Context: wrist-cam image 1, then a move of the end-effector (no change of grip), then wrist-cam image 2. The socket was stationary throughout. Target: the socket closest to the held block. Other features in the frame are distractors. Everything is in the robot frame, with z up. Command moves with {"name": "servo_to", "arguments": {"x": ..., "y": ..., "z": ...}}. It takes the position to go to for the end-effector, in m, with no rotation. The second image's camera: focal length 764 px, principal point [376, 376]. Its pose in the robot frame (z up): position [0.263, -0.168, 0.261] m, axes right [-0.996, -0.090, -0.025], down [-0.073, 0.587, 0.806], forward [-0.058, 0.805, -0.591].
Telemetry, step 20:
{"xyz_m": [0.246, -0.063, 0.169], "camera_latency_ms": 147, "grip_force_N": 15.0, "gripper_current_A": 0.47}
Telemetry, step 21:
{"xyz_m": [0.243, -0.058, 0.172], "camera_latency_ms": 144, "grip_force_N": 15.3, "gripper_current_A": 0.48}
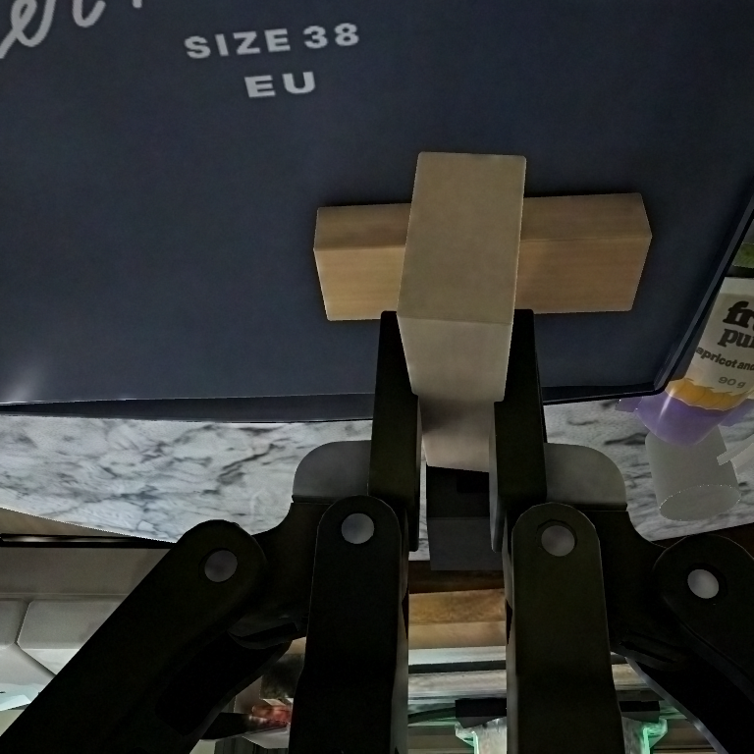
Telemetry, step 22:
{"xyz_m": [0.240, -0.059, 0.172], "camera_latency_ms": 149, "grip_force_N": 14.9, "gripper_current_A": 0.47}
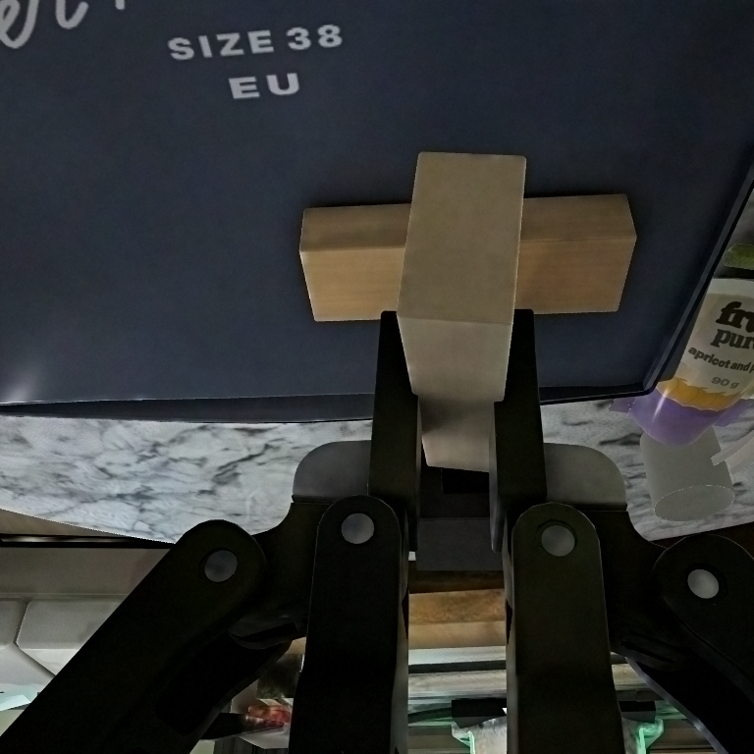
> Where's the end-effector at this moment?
[0.240, -0.059, 0.172]
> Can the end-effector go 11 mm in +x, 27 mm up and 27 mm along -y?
{"name": "servo_to", "arguments": {"x": 0.251, "y": -0.086, "z": 0.199}}
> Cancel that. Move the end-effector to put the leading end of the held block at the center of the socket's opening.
{"name": "servo_to", "arguments": {"x": 0.237, "y": -0.053, "z": 0.175}}
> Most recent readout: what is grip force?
14.9 N
